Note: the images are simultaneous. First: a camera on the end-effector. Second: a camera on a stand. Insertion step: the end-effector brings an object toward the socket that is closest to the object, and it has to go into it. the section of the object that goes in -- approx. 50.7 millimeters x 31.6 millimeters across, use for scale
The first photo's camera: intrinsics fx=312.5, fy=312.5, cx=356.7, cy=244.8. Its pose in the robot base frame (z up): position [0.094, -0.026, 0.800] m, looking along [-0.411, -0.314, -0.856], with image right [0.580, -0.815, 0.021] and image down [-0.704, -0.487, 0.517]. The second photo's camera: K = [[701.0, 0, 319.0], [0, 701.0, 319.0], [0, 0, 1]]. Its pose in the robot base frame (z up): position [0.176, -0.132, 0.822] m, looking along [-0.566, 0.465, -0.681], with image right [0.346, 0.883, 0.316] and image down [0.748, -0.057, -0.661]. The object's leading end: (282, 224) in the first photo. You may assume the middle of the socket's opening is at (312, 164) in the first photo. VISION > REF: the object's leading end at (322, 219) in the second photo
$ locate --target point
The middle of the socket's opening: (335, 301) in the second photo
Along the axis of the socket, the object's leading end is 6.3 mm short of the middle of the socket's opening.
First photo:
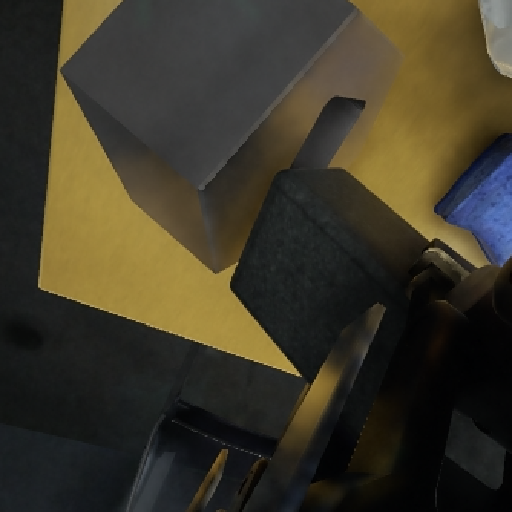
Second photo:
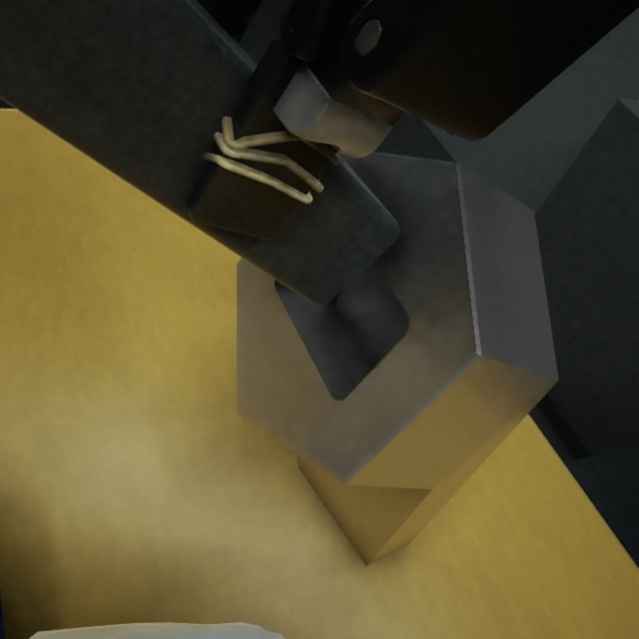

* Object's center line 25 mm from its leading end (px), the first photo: (331, 274)
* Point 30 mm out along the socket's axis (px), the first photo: (377, 218)
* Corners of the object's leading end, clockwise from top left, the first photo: (274, 164), (339, 165), (287, 262), (225, 284)
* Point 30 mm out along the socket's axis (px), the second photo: (256, 275)
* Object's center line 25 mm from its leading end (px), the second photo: (275, 178)
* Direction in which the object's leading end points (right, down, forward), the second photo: [0.49, 0.31, 0.81]
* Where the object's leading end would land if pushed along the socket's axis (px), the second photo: (337, 225)
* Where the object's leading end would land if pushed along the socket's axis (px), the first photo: (268, 212)
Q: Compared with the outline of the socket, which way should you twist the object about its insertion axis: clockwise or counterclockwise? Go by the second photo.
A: Twist it clockwise.
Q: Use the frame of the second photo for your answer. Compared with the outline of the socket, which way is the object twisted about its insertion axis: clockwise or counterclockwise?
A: It's twisted counterclockwise.
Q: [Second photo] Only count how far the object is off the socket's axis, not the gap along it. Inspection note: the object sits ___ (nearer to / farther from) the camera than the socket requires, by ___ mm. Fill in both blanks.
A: Farther from, 10.4 mm
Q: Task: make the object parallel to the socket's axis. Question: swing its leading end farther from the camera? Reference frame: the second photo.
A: No
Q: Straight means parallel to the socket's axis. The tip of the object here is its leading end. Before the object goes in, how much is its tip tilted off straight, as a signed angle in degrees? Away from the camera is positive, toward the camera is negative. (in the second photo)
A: +10°
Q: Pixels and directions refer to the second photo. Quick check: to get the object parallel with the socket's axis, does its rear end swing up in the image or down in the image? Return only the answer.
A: Down
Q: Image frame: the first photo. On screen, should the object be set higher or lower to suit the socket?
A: higher
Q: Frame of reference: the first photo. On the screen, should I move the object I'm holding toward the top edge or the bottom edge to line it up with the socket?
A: top
